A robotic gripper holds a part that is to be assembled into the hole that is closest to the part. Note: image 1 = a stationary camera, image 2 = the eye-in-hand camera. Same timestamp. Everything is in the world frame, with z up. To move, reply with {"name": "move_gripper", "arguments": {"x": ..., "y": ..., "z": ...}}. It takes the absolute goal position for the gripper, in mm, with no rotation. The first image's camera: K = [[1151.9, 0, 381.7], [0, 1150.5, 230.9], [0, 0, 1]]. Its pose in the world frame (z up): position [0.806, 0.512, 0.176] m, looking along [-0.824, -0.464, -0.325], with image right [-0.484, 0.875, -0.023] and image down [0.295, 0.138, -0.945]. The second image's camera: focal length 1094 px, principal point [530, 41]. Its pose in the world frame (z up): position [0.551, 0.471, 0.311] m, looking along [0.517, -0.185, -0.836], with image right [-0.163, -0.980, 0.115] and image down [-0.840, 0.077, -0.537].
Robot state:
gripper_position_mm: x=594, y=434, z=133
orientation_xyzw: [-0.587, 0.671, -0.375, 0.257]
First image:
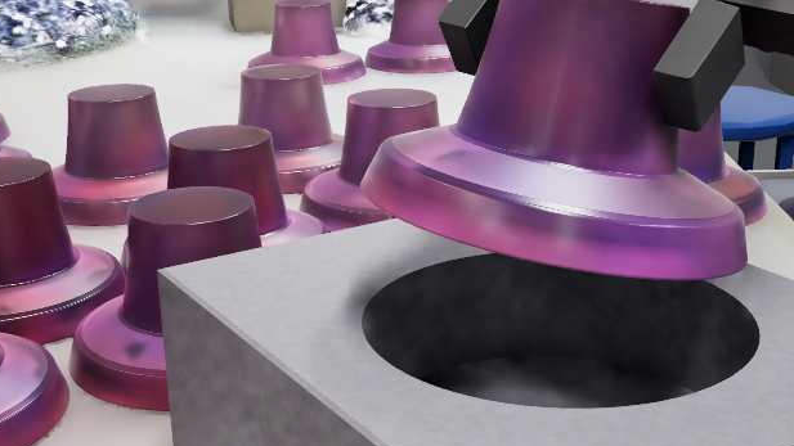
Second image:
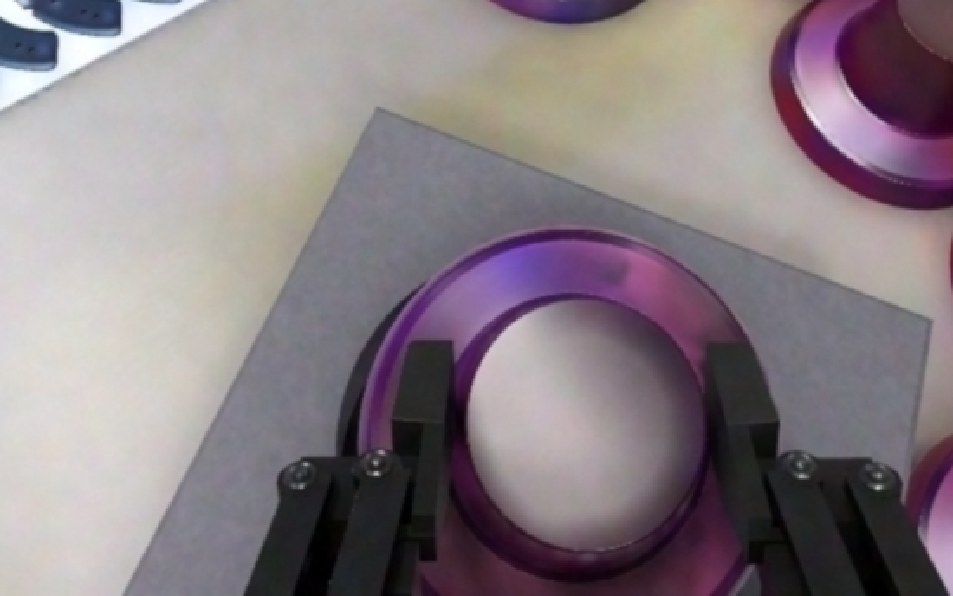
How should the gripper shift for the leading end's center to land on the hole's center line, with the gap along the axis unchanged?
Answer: {"name": "move_gripper", "arguments": {"x": 598, "y": 437, "z": 133}}
